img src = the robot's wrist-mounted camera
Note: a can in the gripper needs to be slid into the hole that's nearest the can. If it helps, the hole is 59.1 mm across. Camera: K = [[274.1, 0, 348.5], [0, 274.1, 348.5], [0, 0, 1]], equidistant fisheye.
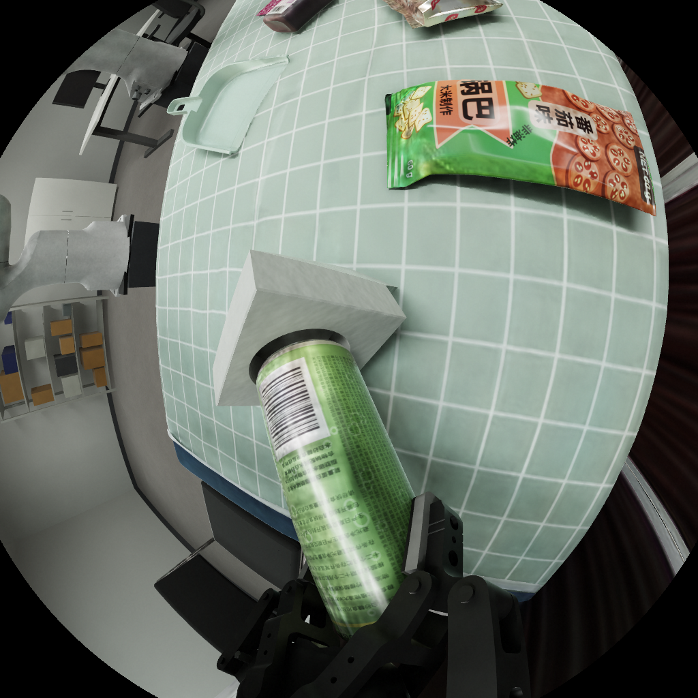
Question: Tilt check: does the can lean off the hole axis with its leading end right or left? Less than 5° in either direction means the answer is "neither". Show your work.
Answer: Leading end at (303, 368)
50 mm back along its center line: (331, 450)
If it were straight, that would be at (330, 450)
The difference has a component of 0.5 px right
At about 2.04 px/mm, that's 0.5 / 2.04 = 0.2 mm
Its back end leans asin(0.2 / 50) = 0° that way
Answer: neither
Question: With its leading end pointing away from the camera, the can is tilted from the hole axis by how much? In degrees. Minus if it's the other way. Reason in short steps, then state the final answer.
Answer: If it were straight, the can would be seen about 58° from end-on
It's seen about 58° from end-on
Its back end leans 58 - 58 = 0°
Answer: 0
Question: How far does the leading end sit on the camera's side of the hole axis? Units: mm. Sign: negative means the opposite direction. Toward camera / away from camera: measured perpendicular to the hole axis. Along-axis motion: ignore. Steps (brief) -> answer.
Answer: Leading end at (303, 368), hole at (300, 364)
Gap along the axis ≈ 0.8 mm
Pushed straight in, it lands at (303, 366)
Its miss has a component of 2.6 px away from the camera
Scale that way ≈ 0.95 px/mm
Offset = 2.6 / 0.95 = 2.7 mm
Answer: -2.7
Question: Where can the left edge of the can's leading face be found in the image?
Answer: (259, 381)
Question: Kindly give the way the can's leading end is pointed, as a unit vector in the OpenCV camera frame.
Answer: [-0.34, -0.78, 0.53]
